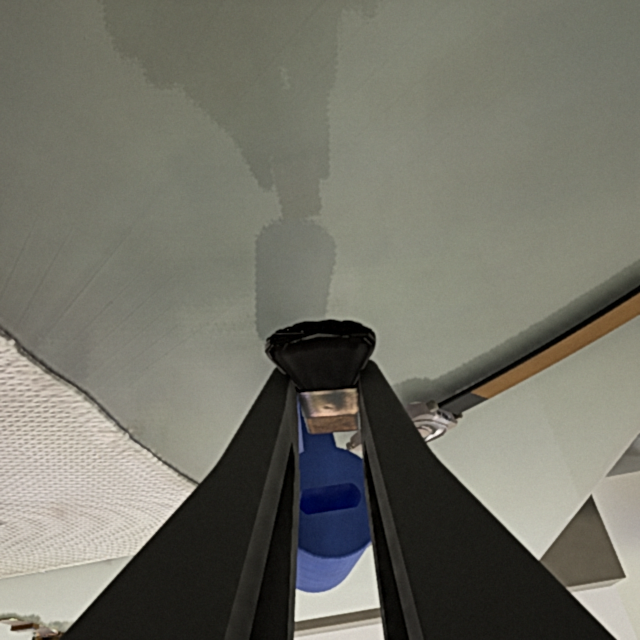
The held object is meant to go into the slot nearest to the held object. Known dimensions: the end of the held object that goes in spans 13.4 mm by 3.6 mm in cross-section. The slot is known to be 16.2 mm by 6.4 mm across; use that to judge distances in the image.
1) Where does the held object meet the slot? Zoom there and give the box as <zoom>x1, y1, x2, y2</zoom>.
<zoom>200, 270, 460, 530</zoom>
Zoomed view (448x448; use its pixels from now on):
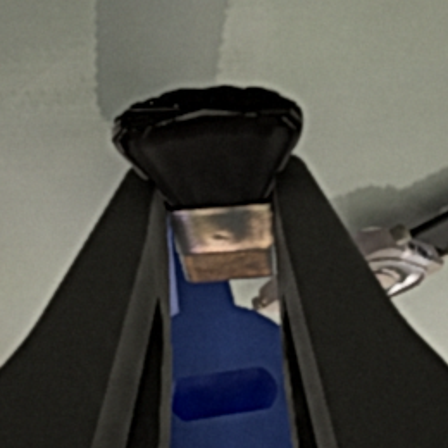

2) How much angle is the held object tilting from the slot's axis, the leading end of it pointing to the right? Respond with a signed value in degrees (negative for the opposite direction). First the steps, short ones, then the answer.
Leading end at (231, 271)
30 mm back along its center line: (212, 156)
If it were straight, that would be at (263, 151)
The difference has a component of 47.5 px to the left
At about 9.4 px/mm, that's 47.5 / 9.4 = 5.1 mm
Its back end leans asin(5.1 / 30) = 10° that way, so its leading end points to the right
Answer: 10

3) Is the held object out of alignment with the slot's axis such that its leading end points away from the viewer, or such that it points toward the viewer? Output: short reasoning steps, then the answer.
Leading end at (231, 271)
30 mm back along its center line: (212, 156)
If it were straight, that would be at (263, 151)
The difference has a component of 17.3 px toward the viewer
At about 7.94 px/mm, that's 17.3 / 7.94 = 2.2 mm
Its back end leans asin(2.2 / 30) = 4° that way, so its leading end points away from the viewer
Answer: Away

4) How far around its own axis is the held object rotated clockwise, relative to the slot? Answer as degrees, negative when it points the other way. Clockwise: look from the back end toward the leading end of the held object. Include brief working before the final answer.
Across its leading end, its midline runs from (186, 274) to (276, 267)
Matched to the slot, that would run from (186, 280) to (275, 262)
So it's rolled about 8° clockwise
Answer: 8

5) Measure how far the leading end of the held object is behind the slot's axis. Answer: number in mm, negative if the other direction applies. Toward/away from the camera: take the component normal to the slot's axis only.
8.3

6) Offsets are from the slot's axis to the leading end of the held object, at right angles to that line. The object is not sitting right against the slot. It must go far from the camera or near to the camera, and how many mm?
Near to the camera, by 8.3 mm.
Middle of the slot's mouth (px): (223, 393)
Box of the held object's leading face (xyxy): [186, 257, 276, 285]
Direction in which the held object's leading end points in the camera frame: [0.09, 0.57, 0.82]
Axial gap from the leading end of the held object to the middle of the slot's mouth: 22.6 mm
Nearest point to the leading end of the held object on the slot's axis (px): (242, 337)
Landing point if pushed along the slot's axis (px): (214, 333)
